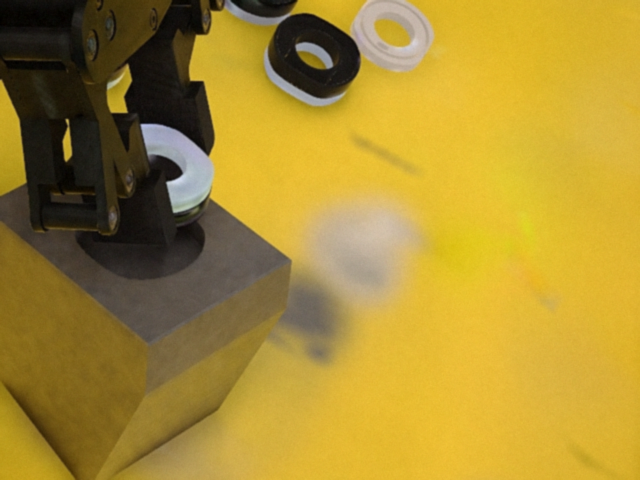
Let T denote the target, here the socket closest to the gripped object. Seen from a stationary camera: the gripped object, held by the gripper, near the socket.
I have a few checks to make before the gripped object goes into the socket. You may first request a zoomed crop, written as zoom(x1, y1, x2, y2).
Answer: zoom(40, 70, 290, 320)
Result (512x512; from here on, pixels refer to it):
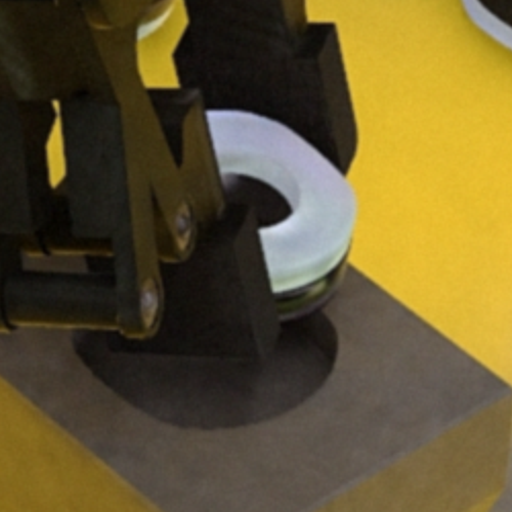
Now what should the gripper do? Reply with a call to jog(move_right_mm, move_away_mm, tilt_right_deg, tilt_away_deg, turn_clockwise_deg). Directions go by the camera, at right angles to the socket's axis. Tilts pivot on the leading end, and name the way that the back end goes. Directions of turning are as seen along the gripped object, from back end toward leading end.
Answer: jog(-2.2, -11.4, -7, 2, 0)
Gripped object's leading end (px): [228, 250]
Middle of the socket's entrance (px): [205, 337]
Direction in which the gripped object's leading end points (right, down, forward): [-0.21, 0.71, 0.68]
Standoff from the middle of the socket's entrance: 4 mm
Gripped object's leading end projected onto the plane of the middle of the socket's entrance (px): [227, 273]
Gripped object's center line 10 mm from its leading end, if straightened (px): [231, 184]
